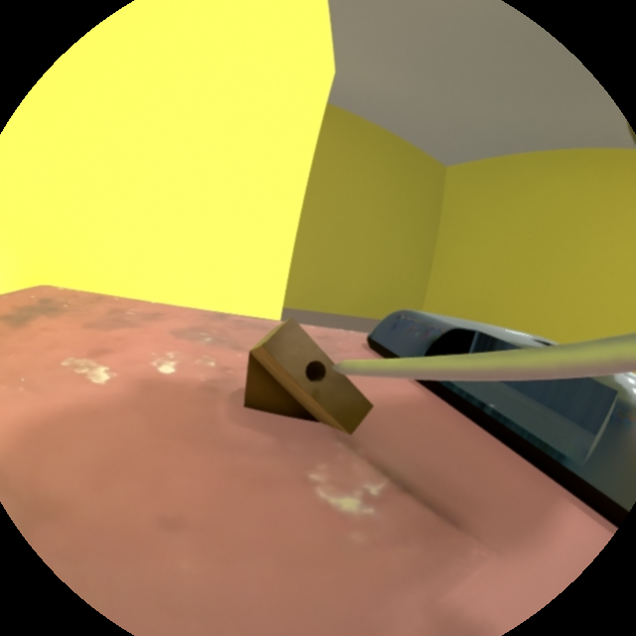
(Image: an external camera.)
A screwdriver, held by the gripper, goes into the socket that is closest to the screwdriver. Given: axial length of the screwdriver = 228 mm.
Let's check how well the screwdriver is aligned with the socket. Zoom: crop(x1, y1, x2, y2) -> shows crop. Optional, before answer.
crop(280, 310, 400, 430)
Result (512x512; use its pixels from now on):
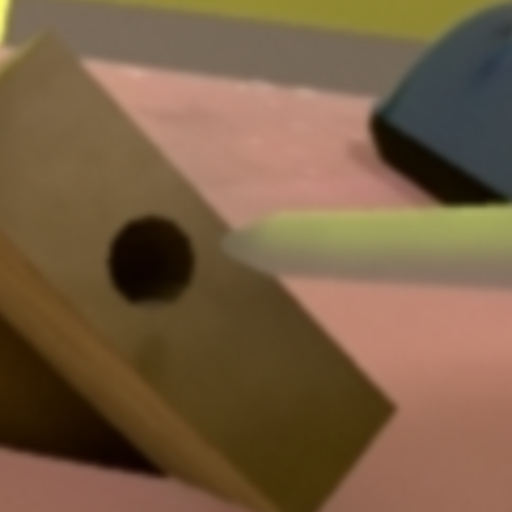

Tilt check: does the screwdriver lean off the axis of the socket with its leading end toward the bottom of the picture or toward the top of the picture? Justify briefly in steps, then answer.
Leading end at (231, 243)
20 mm back along its center line: (392, 247)
If it were straight, that would be at (392, 237)
The difference has a component of 10.4 px toward the bottom of the picture
At about 17.83 px/mm, that's 10.4 / 17.83 = 0.6 mm
Its rear end leans asin(0.6 / 20) = 2° that way, so its leading end points toward the top of the picture
So: Up

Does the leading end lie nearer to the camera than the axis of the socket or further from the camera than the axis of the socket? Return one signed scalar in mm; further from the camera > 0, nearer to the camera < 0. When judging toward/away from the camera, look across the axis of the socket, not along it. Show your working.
Leading end at (231, 243), socket at (151, 262)
Gap along the axis ≈ 8.4 mm
Pushed straight in, it lands at (182, 245)
Its miss has a component of 31.2 px further from the camera
Scale that way ≈ 11.69 px/mm
Offset = 31.2 / 11.69 = 2.7 mm
So: 2.7

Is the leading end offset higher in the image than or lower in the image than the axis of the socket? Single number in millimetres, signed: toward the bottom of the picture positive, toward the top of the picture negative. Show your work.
Leading end at (231, 243), socket at (151, 262)
Gap along the axis ≈ 8.4 mm
Pushed straight in, it lands at (182, 245)
Its miss has a component of 16.8 px toward the top of the picture
Scale that way ≈ 12.66 px/mm
Offset = 16.8 / 12.66 = 1.3 mm
So: -1.3
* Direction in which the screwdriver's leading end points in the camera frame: [-0.39, 0.16, 0.91]
